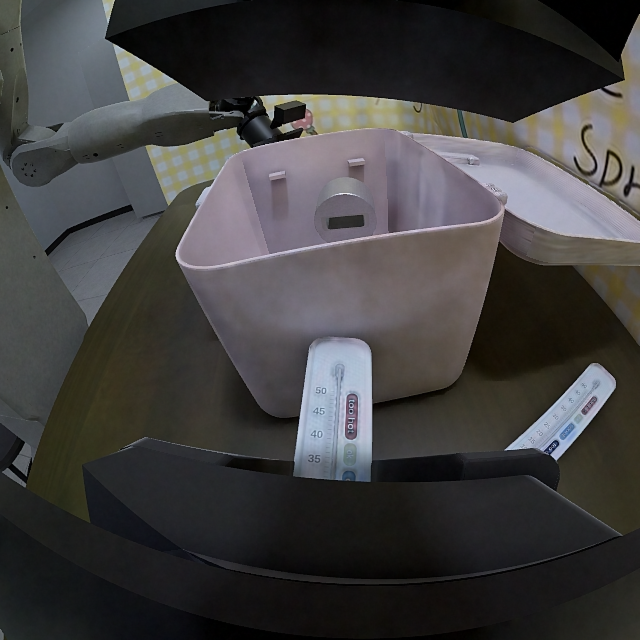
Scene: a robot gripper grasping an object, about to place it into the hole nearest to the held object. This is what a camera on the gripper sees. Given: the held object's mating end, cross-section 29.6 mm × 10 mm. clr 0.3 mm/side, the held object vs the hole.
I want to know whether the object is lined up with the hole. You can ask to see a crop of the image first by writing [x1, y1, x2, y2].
[120, 130, 490, 500]
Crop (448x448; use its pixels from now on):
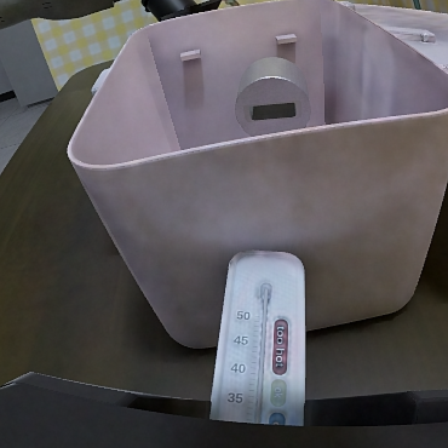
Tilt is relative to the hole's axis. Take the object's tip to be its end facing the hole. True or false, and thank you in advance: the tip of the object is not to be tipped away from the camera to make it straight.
False
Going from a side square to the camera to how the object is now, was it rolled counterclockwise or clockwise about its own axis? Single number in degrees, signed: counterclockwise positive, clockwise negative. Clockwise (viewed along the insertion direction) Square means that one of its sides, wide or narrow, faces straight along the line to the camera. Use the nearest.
-1.2
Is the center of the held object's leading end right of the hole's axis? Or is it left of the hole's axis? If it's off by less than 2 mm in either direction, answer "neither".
neither
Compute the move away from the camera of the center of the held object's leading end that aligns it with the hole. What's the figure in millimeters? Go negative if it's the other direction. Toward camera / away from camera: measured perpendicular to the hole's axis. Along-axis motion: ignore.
-2.7
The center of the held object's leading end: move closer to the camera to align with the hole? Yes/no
yes
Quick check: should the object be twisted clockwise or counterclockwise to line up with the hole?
counterclockwise
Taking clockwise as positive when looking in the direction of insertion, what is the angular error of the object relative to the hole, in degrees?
9.7°
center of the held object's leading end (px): [267, 257]
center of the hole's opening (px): [272, 111]
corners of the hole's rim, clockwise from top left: [248, 106], [295, 102], [296, 116], [251, 120]
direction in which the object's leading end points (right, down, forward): [0.08, -0.72, 0.69]
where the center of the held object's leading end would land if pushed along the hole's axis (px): [271, 115]
